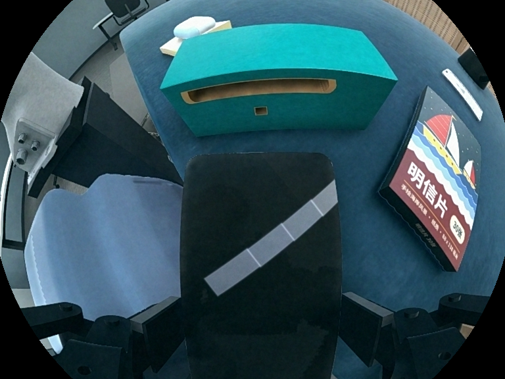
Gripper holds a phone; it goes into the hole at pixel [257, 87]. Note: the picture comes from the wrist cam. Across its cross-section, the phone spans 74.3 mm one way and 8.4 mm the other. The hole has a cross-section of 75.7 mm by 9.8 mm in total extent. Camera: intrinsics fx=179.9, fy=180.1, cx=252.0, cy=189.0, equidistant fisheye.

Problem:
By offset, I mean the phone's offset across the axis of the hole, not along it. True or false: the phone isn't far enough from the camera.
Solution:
False
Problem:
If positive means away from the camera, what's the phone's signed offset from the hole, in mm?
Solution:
+15 mm
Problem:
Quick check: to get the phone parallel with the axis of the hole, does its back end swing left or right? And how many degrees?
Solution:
0°
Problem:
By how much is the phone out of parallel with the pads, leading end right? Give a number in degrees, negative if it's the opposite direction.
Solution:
0
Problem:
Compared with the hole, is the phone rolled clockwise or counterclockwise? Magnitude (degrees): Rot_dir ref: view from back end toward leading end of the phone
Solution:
clockwise, 6°
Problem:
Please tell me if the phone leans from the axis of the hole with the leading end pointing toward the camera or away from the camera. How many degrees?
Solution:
away, 1°
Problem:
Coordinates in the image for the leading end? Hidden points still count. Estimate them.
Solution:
(259,154)
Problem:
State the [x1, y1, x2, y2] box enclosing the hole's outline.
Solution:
[186, 79, 330, 103]
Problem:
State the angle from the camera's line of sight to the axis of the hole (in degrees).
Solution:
42°
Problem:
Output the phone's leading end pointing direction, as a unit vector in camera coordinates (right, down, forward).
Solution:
[-0.01, -0.96, 0.28]
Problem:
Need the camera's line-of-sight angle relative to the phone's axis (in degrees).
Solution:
63°
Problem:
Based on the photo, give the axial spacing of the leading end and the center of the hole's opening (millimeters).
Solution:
32 mm
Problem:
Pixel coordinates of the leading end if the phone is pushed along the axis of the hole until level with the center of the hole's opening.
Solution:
(258,105)
